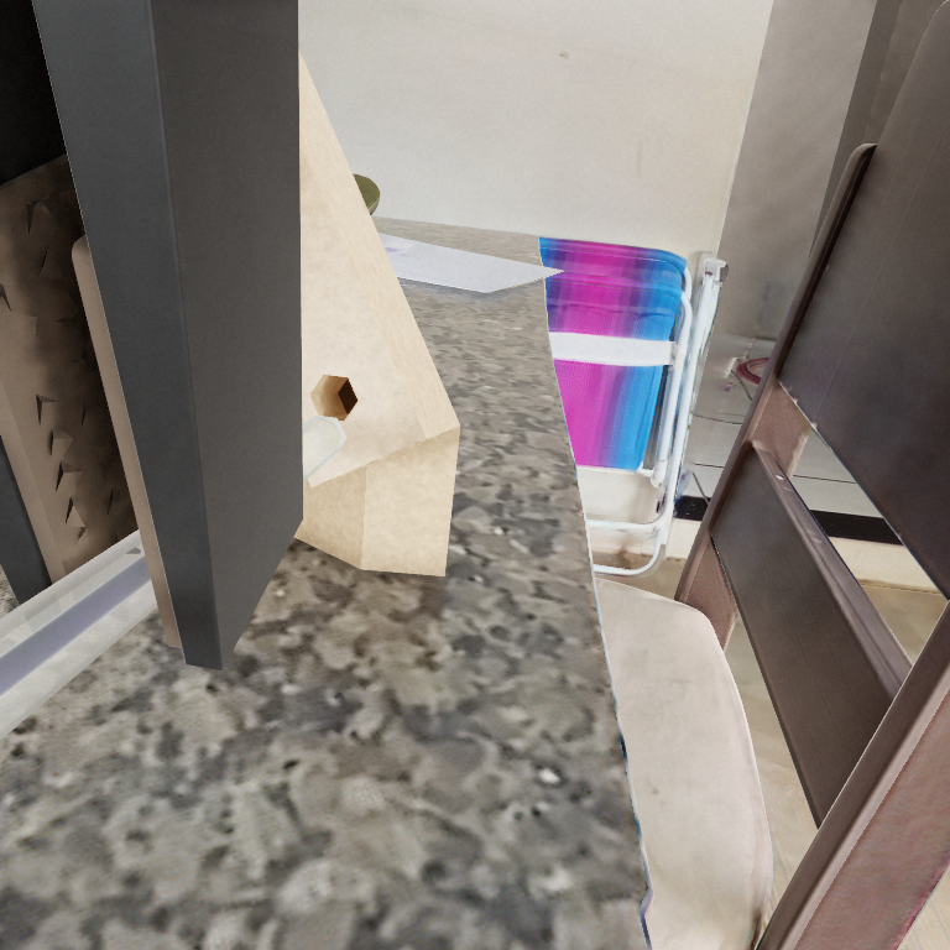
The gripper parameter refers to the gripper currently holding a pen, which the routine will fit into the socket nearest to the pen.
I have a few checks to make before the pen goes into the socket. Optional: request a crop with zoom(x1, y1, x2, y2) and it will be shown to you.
zoom(220, 310, 430, 520)
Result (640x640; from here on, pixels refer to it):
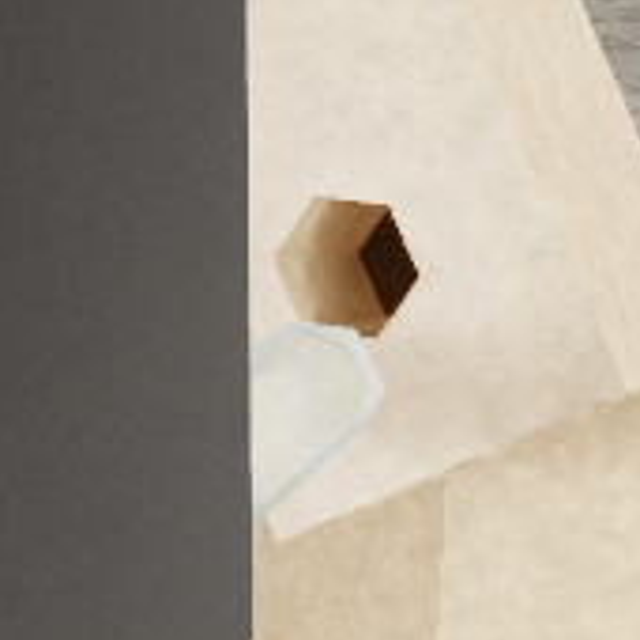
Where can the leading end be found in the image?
(322, 380)
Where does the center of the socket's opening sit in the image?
(345, 267)
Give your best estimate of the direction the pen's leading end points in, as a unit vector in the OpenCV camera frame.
[0.13, -0.28, 0.95]
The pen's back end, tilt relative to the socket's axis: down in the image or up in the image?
down
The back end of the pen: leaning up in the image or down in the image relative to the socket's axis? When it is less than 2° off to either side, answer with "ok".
down
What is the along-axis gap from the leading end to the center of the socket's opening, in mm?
2.2 mm
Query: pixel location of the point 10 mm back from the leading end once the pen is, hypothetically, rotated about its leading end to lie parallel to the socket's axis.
(269, 393)
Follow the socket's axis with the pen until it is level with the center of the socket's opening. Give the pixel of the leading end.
(333, 378)
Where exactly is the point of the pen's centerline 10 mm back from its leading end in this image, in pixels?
(269, 421)
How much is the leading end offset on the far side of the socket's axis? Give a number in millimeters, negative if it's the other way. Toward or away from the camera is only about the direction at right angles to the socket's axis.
+1.9
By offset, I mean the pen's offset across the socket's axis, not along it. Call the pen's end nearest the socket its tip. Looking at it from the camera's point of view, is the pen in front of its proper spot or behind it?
behind
